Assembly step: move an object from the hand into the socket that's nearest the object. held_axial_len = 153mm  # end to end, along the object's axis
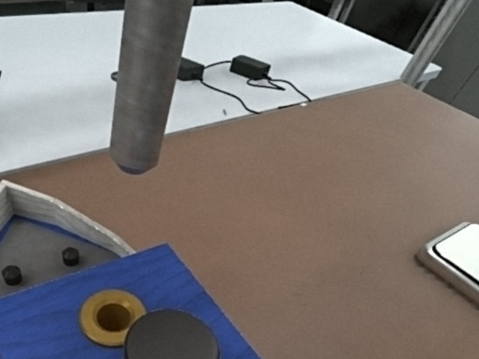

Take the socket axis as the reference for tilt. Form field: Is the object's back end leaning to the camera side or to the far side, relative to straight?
The back end leans 7° to the far side.
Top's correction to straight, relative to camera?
7° toward the camera.
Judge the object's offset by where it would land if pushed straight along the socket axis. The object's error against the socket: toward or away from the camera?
Away
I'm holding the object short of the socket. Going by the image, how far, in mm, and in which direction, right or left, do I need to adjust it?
2.0 mm, left
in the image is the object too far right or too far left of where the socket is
too far right
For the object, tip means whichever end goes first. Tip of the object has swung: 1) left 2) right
1
